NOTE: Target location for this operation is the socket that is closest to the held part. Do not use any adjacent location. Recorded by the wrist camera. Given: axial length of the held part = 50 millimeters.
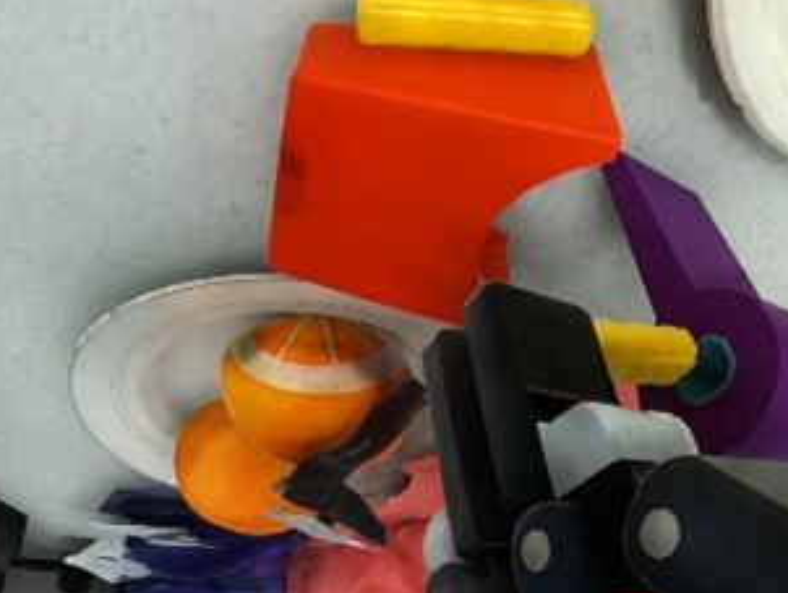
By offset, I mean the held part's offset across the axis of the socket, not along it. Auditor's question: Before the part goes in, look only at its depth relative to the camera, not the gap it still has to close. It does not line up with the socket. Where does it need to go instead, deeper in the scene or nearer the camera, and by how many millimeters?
Nearer the camera, 2 mm
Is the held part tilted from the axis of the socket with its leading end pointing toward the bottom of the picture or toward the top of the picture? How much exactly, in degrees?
up, 8.5 degrees
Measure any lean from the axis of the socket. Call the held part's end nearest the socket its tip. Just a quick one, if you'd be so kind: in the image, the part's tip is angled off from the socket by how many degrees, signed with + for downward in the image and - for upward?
-8.5°
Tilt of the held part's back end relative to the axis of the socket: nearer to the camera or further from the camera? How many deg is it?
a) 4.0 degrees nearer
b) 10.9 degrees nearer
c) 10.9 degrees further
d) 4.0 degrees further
a
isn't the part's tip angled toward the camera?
no
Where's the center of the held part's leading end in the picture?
(677, 356)
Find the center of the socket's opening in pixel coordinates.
(703, 370)
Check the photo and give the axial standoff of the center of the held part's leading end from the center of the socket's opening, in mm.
8 mm
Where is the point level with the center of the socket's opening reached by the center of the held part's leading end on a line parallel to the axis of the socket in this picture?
(699, 362)
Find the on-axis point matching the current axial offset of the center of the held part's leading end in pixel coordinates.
(681, 364)
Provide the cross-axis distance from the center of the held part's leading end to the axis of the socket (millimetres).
2 mm
